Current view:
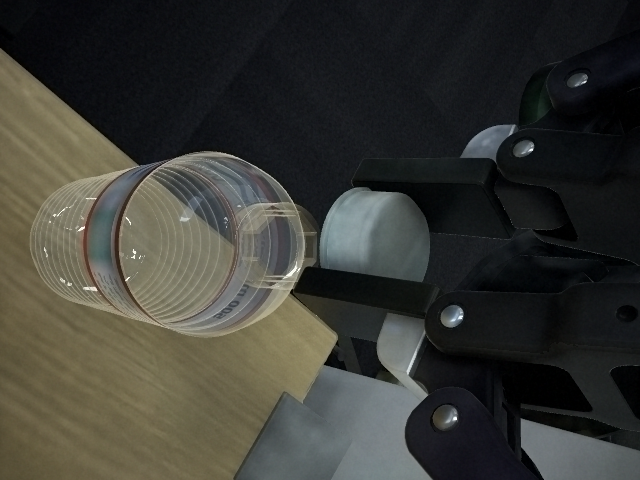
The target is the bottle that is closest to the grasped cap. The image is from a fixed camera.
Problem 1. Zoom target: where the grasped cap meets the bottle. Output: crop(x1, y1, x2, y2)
crop(240, 140, 500, 400)
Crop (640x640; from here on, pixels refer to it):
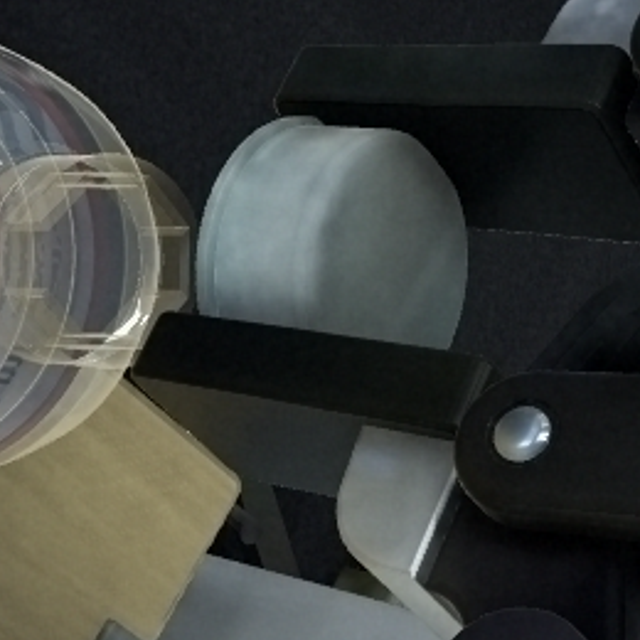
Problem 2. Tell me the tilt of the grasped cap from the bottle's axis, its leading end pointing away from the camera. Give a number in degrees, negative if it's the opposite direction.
-11
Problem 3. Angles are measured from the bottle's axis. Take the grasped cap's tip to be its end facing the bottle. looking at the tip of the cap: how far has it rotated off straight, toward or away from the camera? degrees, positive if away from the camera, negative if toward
-11°
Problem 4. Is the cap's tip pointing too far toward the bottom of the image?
No
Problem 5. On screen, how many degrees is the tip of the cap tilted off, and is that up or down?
3°, up
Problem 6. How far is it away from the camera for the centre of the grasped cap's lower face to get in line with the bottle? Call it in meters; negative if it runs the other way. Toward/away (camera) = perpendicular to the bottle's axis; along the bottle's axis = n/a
0.0005
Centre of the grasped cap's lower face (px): (293,262)
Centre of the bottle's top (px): (117,261)
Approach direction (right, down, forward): [-0.58, -0.01, 0.81]
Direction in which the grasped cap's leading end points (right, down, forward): [-0.73, -0.06, 0.68]
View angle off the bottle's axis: 33 degrees
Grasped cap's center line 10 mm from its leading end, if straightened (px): (360,263)
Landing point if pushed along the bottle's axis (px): (113,258)
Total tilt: 12 degrees
